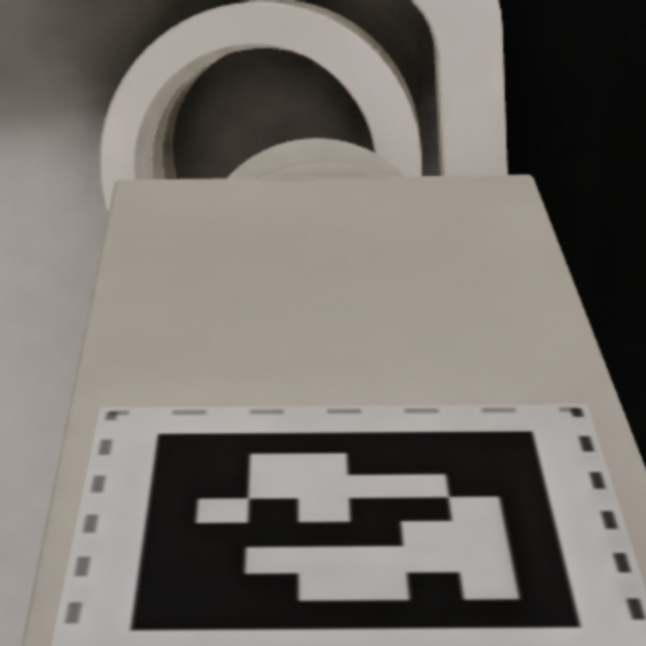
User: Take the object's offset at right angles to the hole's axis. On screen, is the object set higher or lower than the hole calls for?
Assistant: lower
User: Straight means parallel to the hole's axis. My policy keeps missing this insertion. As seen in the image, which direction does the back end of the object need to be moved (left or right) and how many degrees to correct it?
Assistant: Left, 4 degrees
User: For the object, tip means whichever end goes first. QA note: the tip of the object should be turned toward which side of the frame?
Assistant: Right
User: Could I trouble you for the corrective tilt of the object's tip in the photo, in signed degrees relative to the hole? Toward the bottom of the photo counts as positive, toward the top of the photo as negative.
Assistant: +13°
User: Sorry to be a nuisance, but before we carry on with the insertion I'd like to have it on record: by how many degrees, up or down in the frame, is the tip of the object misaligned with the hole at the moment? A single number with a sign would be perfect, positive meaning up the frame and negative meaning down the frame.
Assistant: +13°
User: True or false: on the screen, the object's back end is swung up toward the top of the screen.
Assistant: False
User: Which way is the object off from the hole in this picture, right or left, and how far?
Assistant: Right, 7.5 mm
